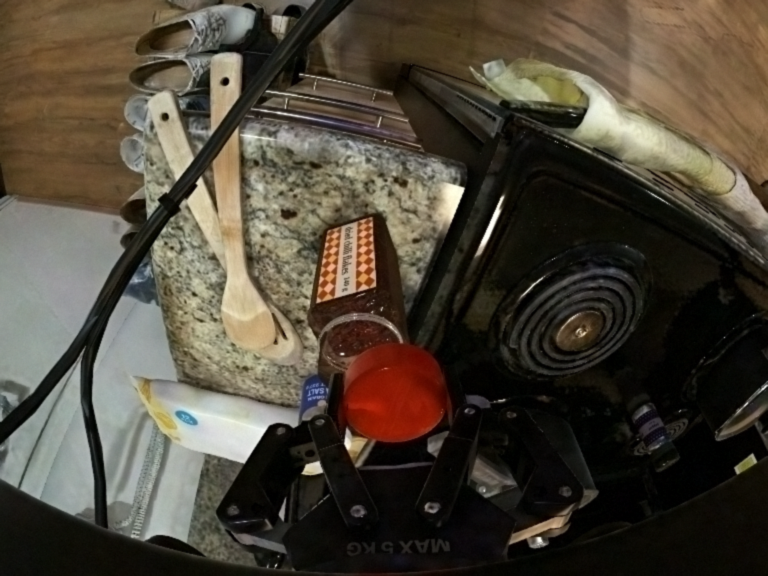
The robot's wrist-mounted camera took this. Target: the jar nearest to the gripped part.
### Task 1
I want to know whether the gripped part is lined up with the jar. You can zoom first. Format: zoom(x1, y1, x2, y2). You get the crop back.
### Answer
zoom(260, 240, 520, 500)
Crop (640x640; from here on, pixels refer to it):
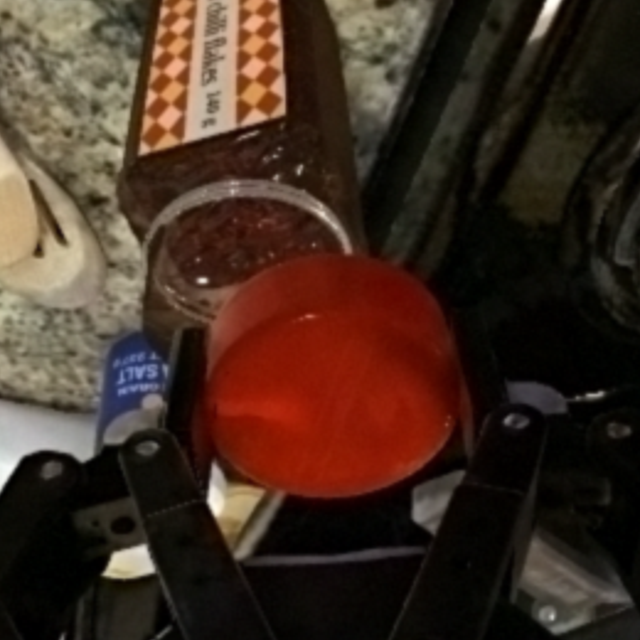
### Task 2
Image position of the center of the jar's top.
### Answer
[246, 329]
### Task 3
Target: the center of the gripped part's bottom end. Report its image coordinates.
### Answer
[329, 353]
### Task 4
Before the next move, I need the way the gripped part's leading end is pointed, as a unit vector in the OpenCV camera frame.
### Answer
[-0.02, -0.37, 0.93]
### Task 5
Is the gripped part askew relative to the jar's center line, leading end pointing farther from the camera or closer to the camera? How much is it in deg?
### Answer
farther, 16°
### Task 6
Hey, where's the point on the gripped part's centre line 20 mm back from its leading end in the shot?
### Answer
[332, 408]
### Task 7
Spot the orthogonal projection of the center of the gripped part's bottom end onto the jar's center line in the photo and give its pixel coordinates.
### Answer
[246, 356]
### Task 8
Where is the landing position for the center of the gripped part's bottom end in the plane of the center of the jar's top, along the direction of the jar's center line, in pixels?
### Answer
[326, 326]
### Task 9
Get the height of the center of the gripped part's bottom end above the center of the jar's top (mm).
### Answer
8 mm
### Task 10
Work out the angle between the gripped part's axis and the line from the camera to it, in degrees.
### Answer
37°
